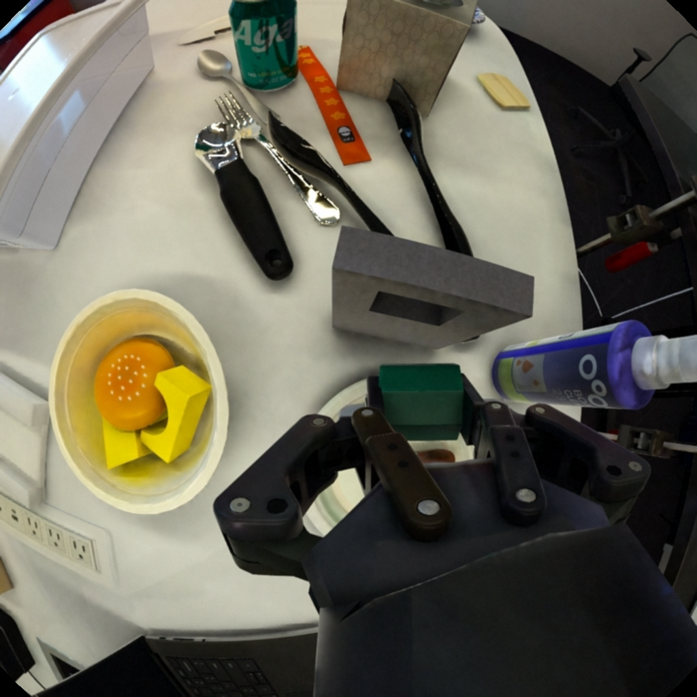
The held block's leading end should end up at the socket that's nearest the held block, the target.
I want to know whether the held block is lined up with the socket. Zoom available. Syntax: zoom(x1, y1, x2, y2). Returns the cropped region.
zoom(300, 280, 540, 520)
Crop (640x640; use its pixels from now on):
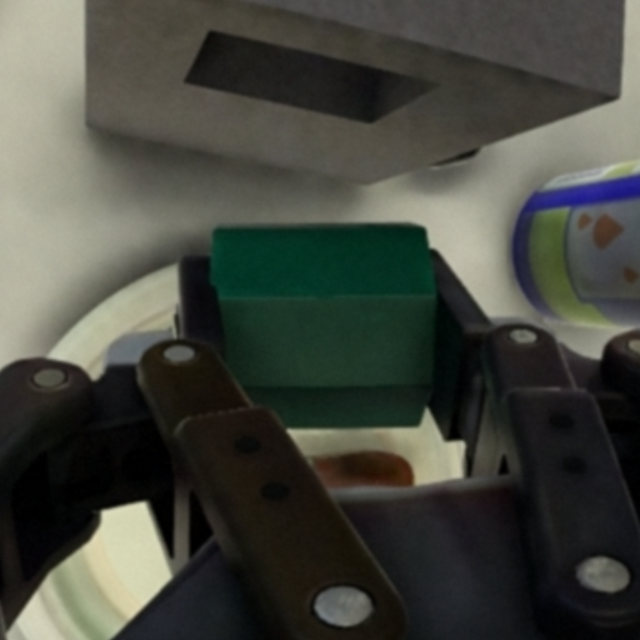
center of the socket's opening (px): (301, 82)
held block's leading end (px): (317, 225)
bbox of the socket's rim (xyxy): [182, 29, 442, 124]
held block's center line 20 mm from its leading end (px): (317, 328)
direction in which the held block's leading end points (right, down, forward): [-0.01, -1.00, -0.01]
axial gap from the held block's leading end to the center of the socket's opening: 24.6 mm
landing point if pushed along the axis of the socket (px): (337, 102)
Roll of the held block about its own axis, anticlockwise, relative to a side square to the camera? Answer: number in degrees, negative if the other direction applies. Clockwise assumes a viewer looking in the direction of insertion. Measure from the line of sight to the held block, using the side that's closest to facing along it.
-4
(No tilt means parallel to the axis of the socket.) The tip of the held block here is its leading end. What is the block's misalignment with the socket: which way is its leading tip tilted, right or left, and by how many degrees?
Left, 10 degrees
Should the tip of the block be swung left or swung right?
It should be swung right.
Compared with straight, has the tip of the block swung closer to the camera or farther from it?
closer
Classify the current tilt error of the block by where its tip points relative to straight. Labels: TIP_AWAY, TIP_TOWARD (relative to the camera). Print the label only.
TIP_TOWARD
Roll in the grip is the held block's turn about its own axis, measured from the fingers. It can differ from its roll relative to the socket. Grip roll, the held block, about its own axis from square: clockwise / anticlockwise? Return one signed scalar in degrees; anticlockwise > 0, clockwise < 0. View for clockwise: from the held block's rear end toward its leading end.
7
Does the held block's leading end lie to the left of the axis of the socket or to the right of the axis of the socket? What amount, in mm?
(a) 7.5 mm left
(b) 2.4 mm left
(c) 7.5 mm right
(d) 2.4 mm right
c
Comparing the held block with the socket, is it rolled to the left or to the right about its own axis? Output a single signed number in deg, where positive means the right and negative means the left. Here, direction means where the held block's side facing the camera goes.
-11
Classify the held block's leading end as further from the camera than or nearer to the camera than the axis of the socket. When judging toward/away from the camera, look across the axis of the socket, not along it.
further
